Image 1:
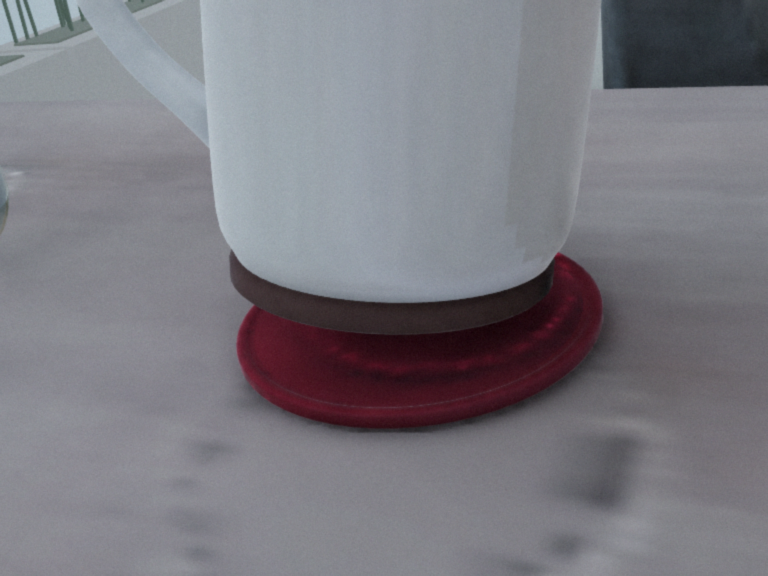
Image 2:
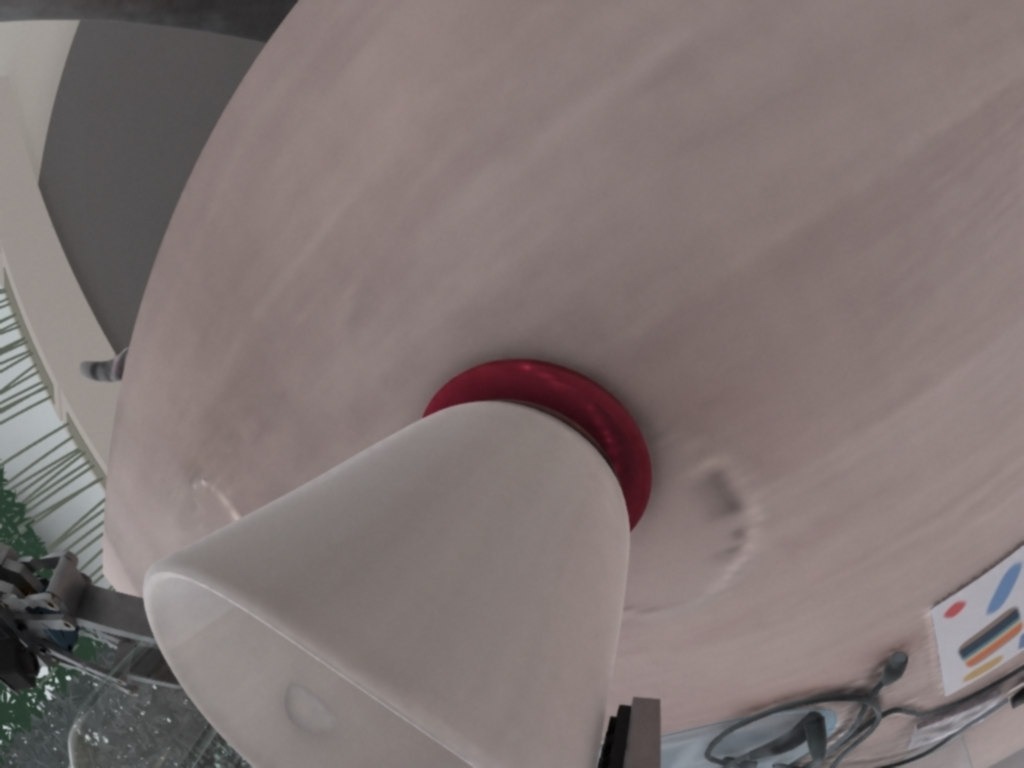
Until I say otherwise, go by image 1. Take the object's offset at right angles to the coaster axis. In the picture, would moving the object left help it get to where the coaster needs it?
No
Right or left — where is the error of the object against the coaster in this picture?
Left
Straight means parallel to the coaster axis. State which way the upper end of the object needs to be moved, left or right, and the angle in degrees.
Left, 9 degrees
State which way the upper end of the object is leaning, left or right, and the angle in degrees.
Right, 9 degrees
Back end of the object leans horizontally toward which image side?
Right
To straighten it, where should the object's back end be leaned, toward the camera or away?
It should be leaned toward the camera.
